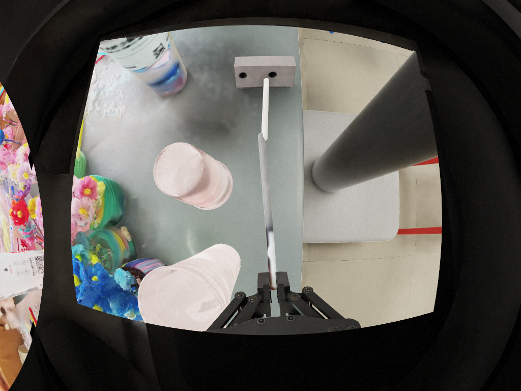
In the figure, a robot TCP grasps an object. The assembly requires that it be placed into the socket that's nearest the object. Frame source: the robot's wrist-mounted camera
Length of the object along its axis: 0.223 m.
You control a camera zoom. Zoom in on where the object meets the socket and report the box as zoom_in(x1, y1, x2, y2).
zoom_in(230, 30, 330, 130)
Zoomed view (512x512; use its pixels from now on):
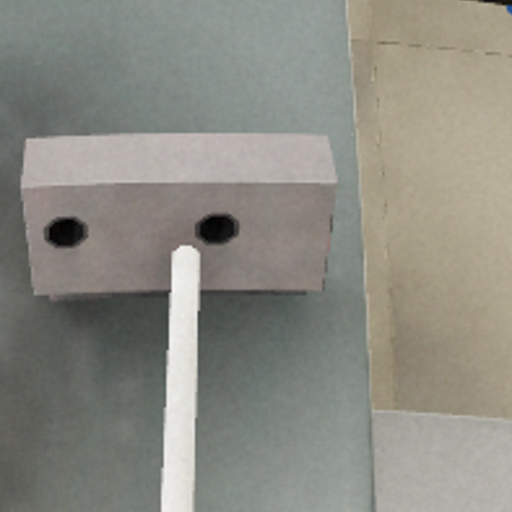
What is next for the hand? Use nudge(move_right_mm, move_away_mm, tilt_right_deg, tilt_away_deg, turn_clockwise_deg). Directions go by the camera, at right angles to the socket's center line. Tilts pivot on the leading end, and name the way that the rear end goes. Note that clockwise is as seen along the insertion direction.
nudge(7.7, 3.7, -1, 1, 0)
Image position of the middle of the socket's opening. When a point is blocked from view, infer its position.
[217, 229]
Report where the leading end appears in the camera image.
[185, 250]
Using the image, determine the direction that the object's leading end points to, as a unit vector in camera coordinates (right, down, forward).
[-0.03, -0.92, 0.39]
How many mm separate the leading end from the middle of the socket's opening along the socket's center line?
12 mm
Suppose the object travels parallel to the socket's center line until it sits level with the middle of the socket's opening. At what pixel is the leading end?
[183, 219]
